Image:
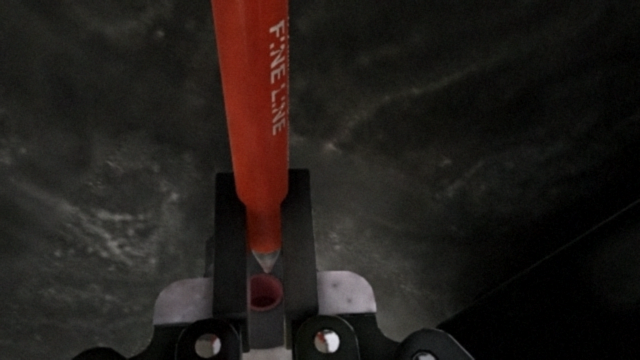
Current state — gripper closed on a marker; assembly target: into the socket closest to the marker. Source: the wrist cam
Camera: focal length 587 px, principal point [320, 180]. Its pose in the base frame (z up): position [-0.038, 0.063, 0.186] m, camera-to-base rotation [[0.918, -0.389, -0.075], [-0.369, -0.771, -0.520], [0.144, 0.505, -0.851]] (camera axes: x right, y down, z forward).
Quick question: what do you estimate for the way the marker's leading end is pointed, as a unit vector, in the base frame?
[-0.32, -0.85, -0.42]

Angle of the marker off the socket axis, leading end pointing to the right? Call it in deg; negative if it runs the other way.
1

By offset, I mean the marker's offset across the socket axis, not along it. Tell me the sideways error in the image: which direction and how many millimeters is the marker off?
Right, 2.1 mm

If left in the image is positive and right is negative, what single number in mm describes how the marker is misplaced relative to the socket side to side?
-2.1 mm

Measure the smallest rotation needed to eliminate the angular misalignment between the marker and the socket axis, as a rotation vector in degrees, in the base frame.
[-8, 3, -1]

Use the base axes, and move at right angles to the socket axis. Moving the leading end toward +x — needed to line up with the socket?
no

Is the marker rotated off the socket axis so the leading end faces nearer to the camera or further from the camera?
further

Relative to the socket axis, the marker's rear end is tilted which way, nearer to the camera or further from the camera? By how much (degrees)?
8 degrees nearer
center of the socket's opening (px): [261, 291]
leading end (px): [267, 271]
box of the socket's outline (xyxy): [243, 276, 279, 307]
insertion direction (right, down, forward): [-0.04, 0.68, 0.73]
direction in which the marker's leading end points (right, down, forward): [-0.04, 0.57, 0.82]
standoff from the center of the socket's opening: 0.0106 m
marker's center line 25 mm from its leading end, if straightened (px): [265, 216]
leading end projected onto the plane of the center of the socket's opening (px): [268, 291]
